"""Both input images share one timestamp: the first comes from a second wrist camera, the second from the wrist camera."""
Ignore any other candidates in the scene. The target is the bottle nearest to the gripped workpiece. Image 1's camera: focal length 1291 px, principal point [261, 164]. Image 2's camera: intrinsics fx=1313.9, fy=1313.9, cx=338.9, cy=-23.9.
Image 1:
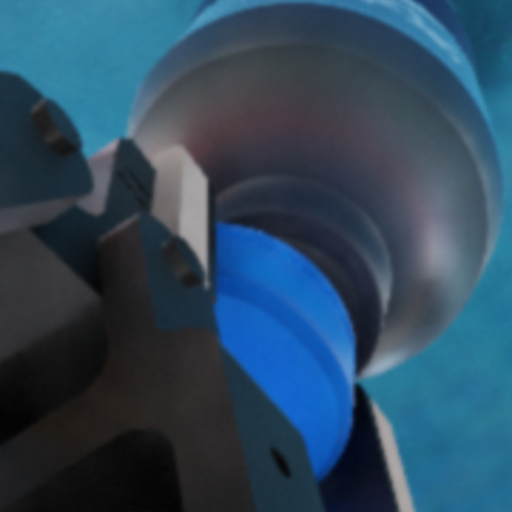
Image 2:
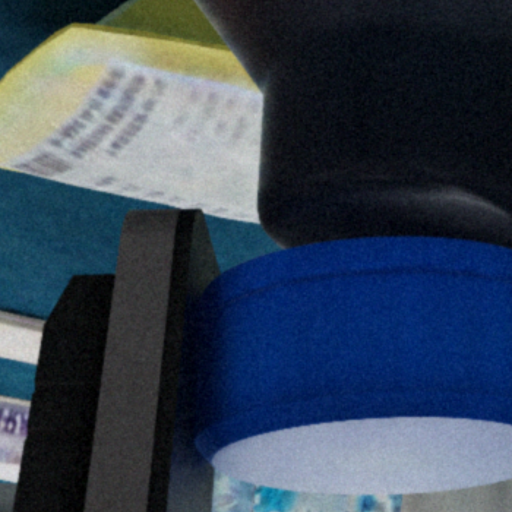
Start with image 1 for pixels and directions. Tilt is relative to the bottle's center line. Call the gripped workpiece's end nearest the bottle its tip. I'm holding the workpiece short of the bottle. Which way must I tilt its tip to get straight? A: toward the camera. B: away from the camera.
B
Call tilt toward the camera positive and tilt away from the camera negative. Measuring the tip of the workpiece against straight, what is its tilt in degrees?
+3°
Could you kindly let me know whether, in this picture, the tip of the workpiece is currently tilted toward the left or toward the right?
The tip is tilted toward the left.
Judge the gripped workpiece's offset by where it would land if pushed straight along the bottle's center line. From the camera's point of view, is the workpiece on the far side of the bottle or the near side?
The far side
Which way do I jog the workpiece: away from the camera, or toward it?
toward
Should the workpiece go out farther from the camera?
No
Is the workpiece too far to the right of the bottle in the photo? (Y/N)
N
